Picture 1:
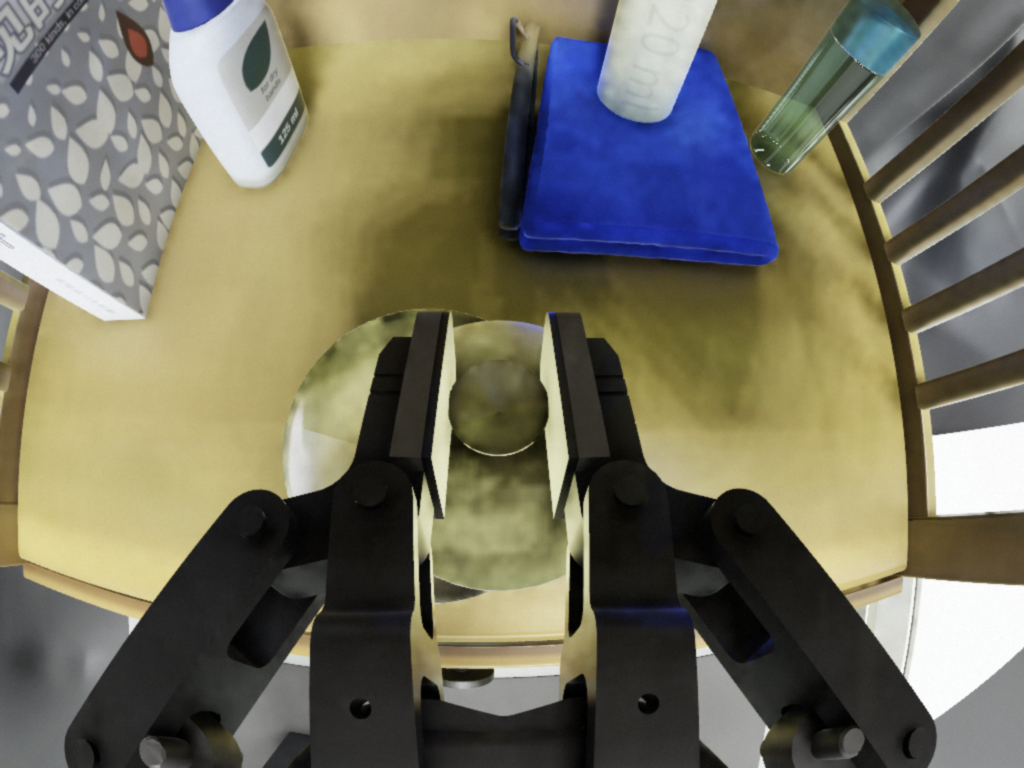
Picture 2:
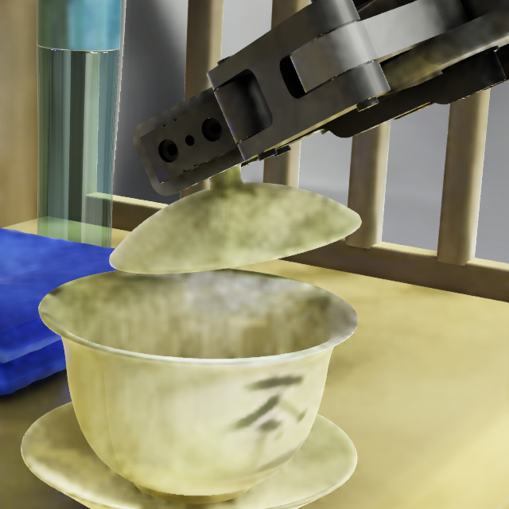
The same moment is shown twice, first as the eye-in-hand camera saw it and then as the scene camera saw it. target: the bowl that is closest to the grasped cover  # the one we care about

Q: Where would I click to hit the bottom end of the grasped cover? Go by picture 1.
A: (499, 445)

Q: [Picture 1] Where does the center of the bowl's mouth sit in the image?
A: (422, 453)

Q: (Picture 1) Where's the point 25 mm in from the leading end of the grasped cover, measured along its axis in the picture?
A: (498, 411)

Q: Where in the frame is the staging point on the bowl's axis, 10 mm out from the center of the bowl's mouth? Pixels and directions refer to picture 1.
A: (418, 450)

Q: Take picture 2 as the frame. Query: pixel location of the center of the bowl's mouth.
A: (198, 309)

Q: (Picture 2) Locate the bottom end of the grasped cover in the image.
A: (235, 240)

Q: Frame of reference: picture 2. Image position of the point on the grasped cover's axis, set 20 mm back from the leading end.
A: (224, 174)

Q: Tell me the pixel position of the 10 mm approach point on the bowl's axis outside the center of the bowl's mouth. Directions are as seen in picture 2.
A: (199, 275)

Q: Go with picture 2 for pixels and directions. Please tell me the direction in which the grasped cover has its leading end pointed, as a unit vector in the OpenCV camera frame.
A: [0.16, 0.97, 0.20]

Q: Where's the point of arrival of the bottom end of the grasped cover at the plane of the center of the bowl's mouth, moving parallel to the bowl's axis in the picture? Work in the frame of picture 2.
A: (232, 292)

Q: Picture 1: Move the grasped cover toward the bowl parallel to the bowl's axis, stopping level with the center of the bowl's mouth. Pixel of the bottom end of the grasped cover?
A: (495, 450)

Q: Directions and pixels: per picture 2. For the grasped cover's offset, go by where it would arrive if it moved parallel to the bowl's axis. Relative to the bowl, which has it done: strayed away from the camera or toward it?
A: away

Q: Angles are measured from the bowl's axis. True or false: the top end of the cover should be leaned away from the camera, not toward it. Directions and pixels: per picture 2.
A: False

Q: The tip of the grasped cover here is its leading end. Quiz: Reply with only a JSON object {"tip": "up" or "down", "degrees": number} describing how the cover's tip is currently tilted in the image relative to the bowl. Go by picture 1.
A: {"tip": "down", "degrees": 11}

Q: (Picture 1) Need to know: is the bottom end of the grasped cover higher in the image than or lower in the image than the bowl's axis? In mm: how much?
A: Higher, 1.2 mm

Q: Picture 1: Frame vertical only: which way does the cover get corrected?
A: Toward the bottom
